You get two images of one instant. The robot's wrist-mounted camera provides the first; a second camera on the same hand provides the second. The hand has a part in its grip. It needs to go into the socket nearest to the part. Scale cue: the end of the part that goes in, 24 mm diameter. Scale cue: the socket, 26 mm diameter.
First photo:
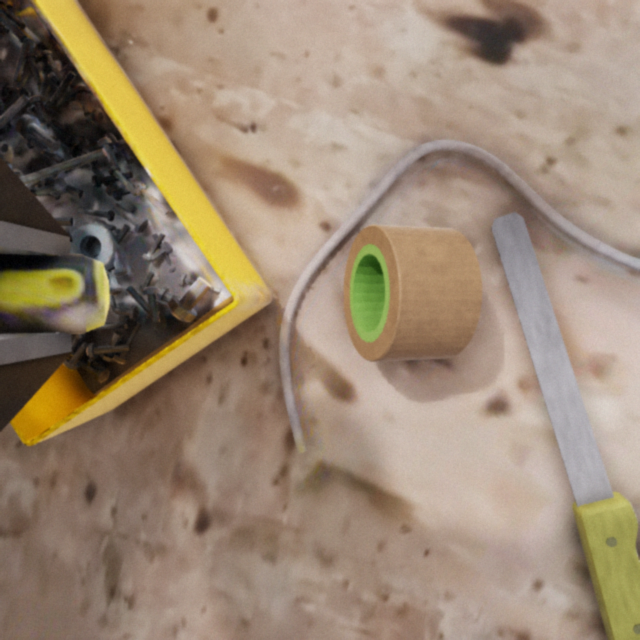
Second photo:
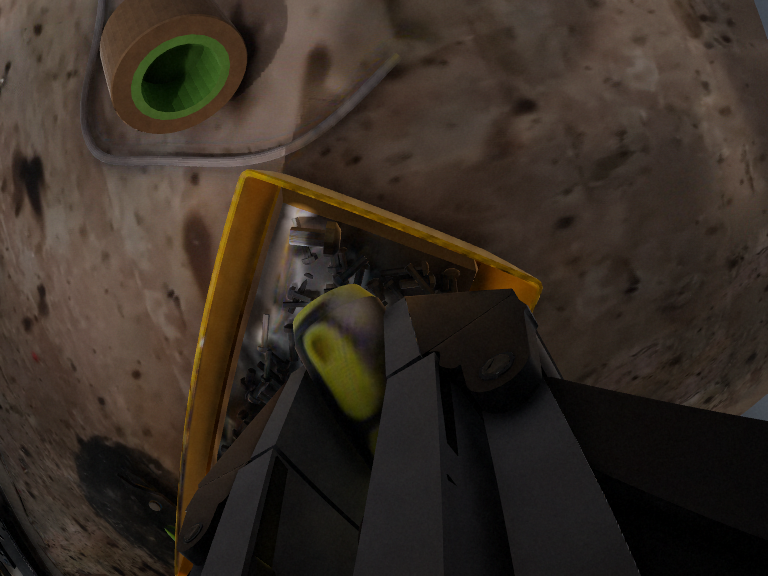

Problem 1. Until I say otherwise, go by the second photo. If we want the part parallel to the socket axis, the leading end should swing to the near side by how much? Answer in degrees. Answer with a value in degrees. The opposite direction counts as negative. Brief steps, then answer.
If it were straight, the part would be seen about 76° from end-on
It's seen about 71° from end-on
Its tail end leans 76 - 71 = 5° to the near side, so its leading end points to the far side
Answer: 5
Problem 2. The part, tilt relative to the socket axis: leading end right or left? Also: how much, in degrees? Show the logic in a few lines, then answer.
Leading end at (324, 301)
20 mm back along its center line: (366, 371)
If it were straight, that would be at (368, 370)
The difference has a component of 2.1 px left
At about 4.21 px/mm, that's 2.1 / 4.21 = 0.5 mm
Its tail end leans asin(0.5 / 20) = 1° that way, so its leading end points right
Answer: 1 deg right
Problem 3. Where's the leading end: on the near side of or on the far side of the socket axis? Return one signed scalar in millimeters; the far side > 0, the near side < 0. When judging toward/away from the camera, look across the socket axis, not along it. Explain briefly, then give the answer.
The second photo: leading end at (324, 301), socket at (181, 79)
The first photo: leading end at (108, 294), socket at (367, 293)
Let g be the gap along the axis, d the offset away from the second photo's camera, and s the offset to the right in the second photo
s ≈ 3.8 mm
In the second photo it looks 60.4 mm out along the axis: 0.62 g + 0.78 d - 0.02 s = 60.4
In the first photo it looks 79.0 mm out along the axis: 0.91 g + 0.39 d + 0.11 s = 79.0
Solving: g = 80.6 mm, d = 13.5 mm
Answer: 13.5
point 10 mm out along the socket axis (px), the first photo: (339, 293)
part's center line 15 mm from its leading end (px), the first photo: (53, 294)
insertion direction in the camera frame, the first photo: [0.95, -0.02, 0.32]
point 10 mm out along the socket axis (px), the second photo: (190, 97)
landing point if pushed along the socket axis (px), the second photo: (205, 99)
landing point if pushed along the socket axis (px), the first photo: (352, 293)
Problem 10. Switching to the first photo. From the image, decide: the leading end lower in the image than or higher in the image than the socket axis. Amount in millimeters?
0.1 mm lower
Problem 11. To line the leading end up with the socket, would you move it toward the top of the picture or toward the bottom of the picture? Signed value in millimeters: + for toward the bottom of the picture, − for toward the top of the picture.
-0.1
